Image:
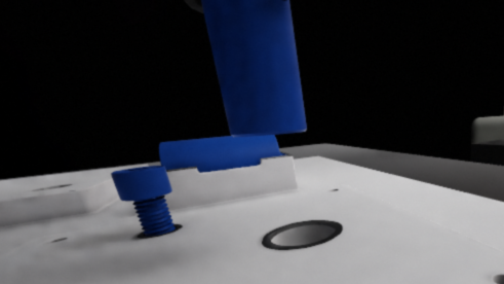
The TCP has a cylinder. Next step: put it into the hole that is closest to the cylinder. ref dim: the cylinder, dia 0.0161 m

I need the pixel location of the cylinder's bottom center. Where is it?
(270, 134)

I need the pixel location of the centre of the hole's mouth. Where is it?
(303, 232)

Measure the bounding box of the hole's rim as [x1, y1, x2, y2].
[270, 222, 335, 245]

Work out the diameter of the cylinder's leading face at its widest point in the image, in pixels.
76

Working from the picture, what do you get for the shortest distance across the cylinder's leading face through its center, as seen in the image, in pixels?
2

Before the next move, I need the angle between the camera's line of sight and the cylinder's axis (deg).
89

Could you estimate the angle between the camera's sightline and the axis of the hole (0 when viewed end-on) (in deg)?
71

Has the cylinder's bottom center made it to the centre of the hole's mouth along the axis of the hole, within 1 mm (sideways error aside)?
no

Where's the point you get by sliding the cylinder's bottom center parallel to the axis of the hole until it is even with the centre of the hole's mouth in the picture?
(290, 241)

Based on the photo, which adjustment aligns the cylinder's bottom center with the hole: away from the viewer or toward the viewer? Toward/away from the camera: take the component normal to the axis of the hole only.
away

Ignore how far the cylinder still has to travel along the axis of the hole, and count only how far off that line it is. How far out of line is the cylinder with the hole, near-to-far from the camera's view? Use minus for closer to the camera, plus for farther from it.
-4.4 mm

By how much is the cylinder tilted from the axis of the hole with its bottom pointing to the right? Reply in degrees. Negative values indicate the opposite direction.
-1

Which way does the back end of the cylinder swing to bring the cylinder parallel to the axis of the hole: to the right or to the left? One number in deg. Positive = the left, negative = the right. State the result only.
1
